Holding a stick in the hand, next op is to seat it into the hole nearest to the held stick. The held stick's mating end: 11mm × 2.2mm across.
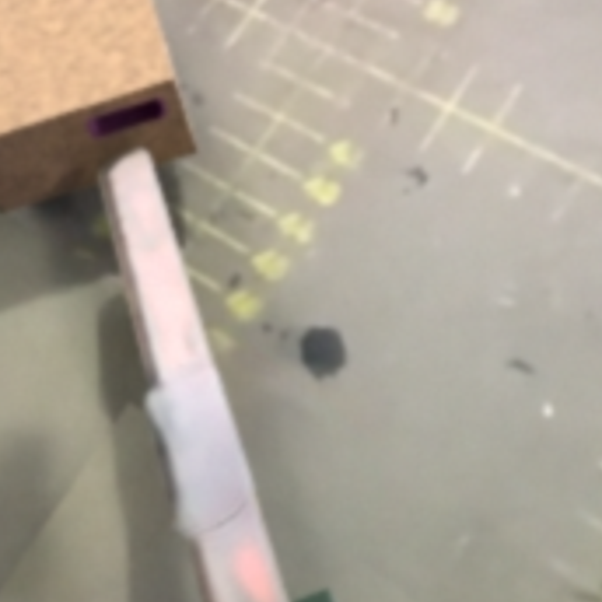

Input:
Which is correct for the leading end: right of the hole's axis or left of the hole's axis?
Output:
Left
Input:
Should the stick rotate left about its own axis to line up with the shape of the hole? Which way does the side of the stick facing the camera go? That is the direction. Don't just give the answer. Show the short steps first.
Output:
Across its leading end, its midline runs from (100, 168) to (141, 144)
Matched to the hole, that would run from (98, 164) to (144, 148)
So it's rolled about 14° left
=> No
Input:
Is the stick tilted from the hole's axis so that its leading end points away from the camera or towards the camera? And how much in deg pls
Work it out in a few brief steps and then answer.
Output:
Leading end at (121, 156)
50 mm back along its center line: (177, 359)
If it were straight, that would be at (172, 379)
The difference has a component of 16.8 px towards the camera
At about 3.14 px/mm, that's 16.8 / 3.14 = 5.4 mm
Its tail end leans asin(5.4 / 50) = 6° that way, so its leading end points away from the camera
=> 6° away
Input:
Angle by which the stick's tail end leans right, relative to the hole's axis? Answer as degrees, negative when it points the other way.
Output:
2
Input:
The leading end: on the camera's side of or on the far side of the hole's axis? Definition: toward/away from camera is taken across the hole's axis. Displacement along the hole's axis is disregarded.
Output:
Far side
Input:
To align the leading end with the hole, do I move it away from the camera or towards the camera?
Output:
Towards
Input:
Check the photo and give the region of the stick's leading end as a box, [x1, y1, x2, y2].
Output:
[99, 142, 142, 170]
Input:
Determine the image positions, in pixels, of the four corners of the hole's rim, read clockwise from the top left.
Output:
(89, 120), (157, 98), (164, 115), (96, 137)
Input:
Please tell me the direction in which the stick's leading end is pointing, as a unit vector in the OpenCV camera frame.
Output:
[-0.19, -0.67, 0.72]
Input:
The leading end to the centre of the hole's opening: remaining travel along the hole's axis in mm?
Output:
5.2 mm
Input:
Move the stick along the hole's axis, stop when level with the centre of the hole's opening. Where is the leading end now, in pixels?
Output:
(116, 137)
